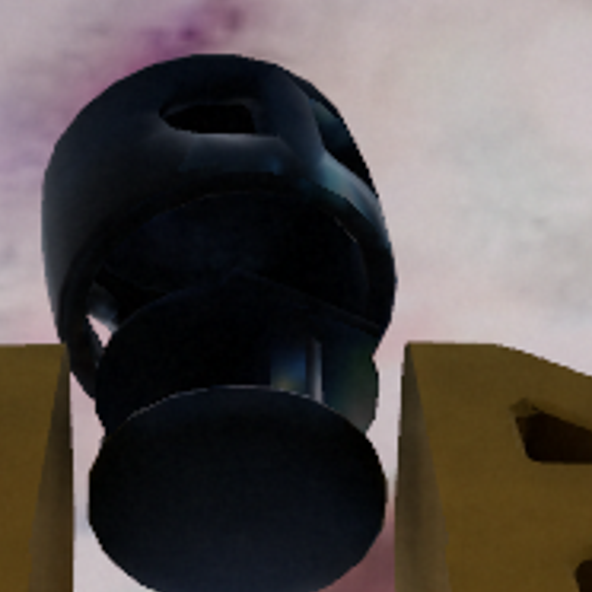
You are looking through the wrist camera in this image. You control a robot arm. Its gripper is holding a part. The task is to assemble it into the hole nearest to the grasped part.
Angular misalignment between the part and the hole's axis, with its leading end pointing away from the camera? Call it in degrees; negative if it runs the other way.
-4

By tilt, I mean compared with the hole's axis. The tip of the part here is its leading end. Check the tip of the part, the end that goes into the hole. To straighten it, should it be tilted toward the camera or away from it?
Away from it

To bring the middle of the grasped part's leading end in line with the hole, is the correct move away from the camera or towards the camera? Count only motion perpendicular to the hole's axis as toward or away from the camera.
Towards

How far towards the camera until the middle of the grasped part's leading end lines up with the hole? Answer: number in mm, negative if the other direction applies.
2.5

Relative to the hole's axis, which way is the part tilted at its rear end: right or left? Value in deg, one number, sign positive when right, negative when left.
-10

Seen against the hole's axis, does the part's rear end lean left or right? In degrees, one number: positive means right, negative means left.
-10

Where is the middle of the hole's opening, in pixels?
(230, 313)

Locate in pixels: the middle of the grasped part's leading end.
(236, 381)

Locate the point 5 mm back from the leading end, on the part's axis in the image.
(236, 467)

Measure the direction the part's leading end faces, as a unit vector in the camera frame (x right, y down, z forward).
[-0.01, -0.52, 0.85]

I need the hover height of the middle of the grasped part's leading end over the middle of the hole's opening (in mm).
1.7

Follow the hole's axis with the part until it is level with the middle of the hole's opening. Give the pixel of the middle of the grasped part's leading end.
(230, 356)

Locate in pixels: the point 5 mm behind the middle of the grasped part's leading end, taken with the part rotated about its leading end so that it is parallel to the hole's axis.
(254, 458)

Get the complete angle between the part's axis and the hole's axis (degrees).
11
